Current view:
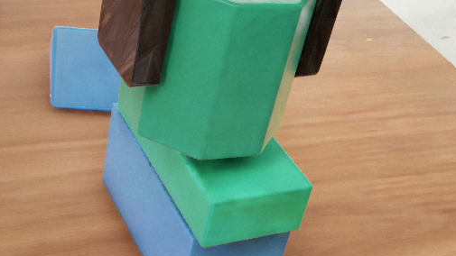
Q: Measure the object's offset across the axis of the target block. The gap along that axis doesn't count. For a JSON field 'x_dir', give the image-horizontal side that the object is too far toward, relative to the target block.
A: left

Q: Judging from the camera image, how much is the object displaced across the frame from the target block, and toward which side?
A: 3.6 mm toward the left

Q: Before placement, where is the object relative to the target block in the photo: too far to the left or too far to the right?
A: It's too far to the left.

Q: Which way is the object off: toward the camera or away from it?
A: Toward the camera, 5.8 mm.

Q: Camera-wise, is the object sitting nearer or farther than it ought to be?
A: nearer

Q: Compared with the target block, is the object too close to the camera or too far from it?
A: Too close
